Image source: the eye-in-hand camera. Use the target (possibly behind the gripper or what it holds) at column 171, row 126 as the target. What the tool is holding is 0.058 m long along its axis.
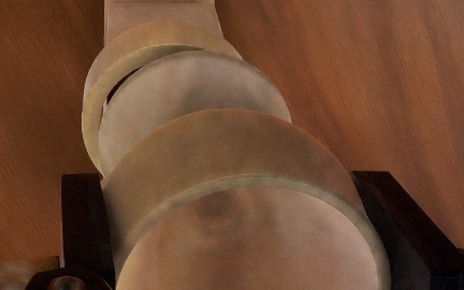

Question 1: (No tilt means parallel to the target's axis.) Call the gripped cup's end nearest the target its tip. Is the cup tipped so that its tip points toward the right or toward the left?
Its tip points toward the left.
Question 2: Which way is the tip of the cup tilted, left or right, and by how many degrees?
Left, 4 degrees
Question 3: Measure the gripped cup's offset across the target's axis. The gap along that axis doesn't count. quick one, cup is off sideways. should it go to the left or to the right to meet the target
to the left
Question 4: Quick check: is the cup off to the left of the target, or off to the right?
It's off to the right.
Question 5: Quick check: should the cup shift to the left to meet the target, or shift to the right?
It should shift to the left.
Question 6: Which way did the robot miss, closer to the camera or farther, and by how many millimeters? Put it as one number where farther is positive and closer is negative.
-0.9 mm
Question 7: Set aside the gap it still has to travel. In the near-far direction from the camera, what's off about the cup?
It's too near the camera.
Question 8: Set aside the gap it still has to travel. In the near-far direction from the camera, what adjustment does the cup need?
Move it farther from the camera.
